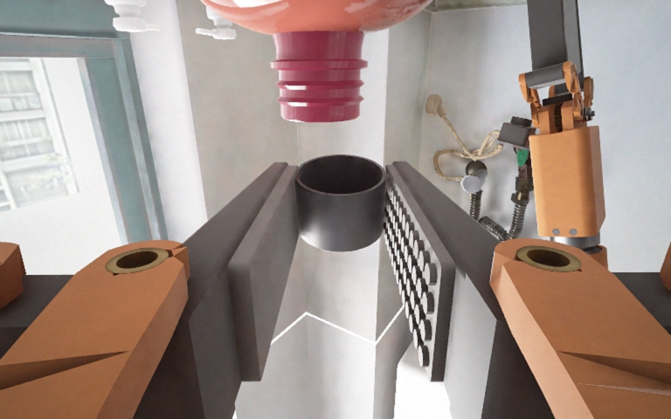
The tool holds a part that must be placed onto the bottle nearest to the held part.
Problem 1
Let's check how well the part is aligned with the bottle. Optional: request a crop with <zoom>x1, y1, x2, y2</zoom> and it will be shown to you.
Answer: <zoom>230, 40, 470, 280</zoom>
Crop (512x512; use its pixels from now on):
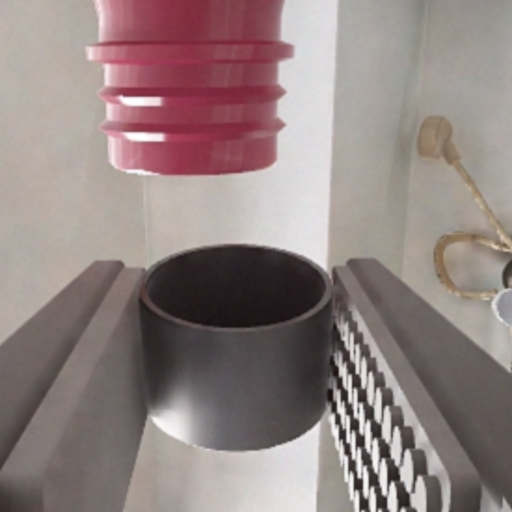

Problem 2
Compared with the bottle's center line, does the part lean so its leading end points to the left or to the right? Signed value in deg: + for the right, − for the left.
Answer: 0

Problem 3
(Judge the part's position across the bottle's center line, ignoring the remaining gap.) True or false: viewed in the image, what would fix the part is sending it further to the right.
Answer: False

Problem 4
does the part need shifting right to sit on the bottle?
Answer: no

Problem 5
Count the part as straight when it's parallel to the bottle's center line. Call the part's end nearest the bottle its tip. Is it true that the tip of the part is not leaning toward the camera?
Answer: No

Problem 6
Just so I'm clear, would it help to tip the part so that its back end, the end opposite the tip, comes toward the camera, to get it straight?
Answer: Yes

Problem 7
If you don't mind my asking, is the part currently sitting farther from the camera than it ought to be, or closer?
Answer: closer

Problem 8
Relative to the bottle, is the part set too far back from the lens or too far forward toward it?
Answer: Too far forward toward the lens, 7 mm.
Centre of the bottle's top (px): [193, 164]
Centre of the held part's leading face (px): [235, 283]
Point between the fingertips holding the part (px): [235, 338]
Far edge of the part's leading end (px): [233, 242]
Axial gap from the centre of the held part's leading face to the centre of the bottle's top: 14 mm
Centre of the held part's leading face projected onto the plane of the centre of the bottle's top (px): [235, 171]
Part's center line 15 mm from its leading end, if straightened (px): [236, 388]
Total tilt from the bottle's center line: 11°
